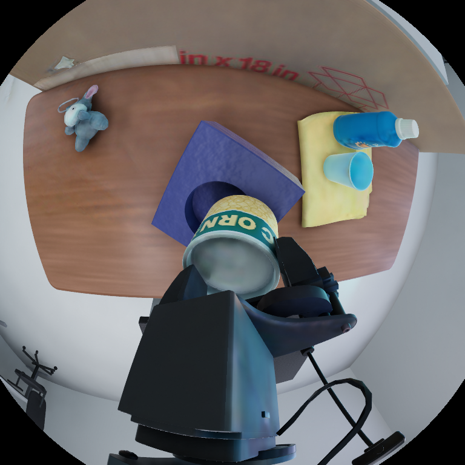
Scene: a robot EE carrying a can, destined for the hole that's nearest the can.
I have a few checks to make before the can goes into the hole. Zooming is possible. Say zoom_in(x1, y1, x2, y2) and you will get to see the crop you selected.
zoom_in(140, 100, 350, 310)
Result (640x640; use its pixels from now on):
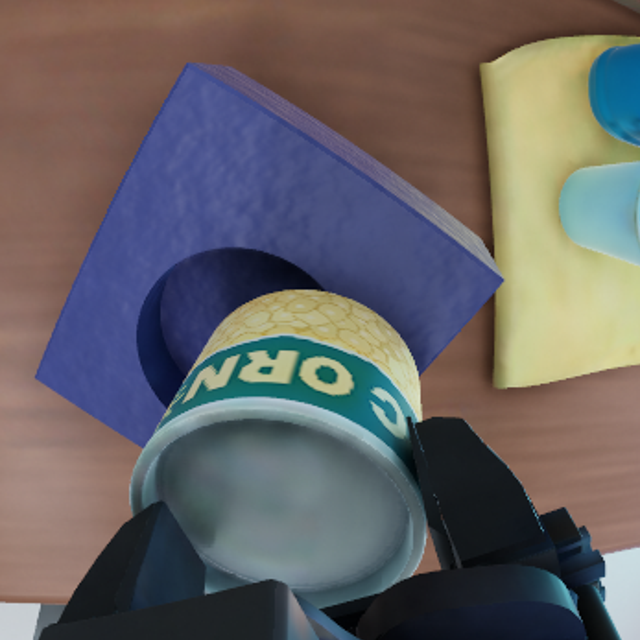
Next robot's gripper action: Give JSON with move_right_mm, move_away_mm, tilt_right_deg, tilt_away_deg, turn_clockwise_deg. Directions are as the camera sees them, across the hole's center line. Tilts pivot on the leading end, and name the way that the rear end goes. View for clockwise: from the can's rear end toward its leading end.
{"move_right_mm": -22.8, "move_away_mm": 0.0, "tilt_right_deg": -1, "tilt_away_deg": -2, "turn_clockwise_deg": 0}
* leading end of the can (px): [308, 392]
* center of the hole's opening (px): [239, 355]
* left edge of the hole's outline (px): [138, 317]
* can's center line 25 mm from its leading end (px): [295, 442]
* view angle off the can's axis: 32°
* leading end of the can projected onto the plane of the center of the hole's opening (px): [310, 382]
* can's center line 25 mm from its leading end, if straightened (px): [295, 440]
